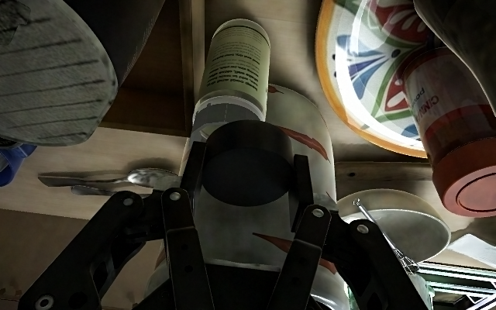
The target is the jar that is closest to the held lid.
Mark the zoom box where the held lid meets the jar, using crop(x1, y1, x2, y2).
crop(140, 0, 380, 240)
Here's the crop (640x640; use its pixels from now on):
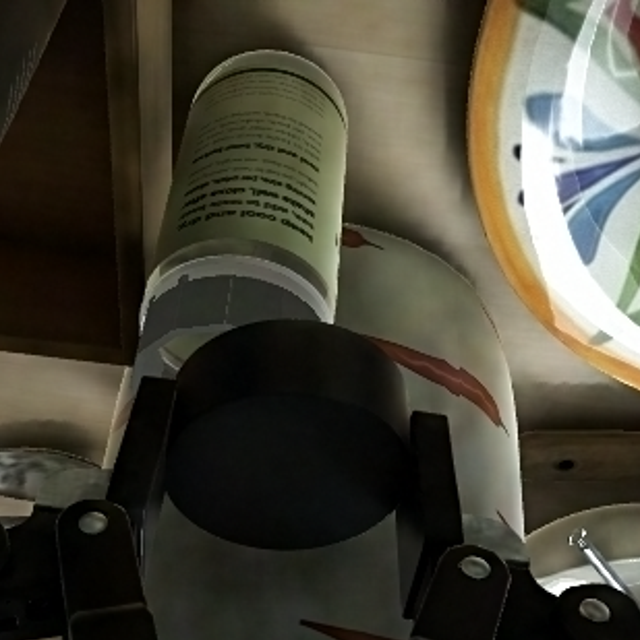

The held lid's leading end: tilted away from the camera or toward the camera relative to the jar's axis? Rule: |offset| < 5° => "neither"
neither

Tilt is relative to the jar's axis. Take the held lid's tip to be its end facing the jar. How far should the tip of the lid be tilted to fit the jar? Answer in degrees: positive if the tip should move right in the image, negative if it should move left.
+3°

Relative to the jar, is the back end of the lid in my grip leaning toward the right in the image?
Yes

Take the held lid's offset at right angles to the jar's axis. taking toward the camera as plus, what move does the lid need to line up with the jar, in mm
-11.8 mm

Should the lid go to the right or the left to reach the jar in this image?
The left

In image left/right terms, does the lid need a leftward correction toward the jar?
Yes

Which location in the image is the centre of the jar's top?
[227, 394]

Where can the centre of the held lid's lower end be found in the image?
[288, 406]

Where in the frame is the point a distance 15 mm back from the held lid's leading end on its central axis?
[286, 461]

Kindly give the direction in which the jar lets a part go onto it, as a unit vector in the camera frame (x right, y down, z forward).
[0.08, -0.76, 0.64]

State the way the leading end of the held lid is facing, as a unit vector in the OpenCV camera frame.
[0.03, -0.73, 0.68]

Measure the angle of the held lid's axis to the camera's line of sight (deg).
46°

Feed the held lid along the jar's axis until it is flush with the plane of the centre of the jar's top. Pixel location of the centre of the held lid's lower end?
[292, 366]
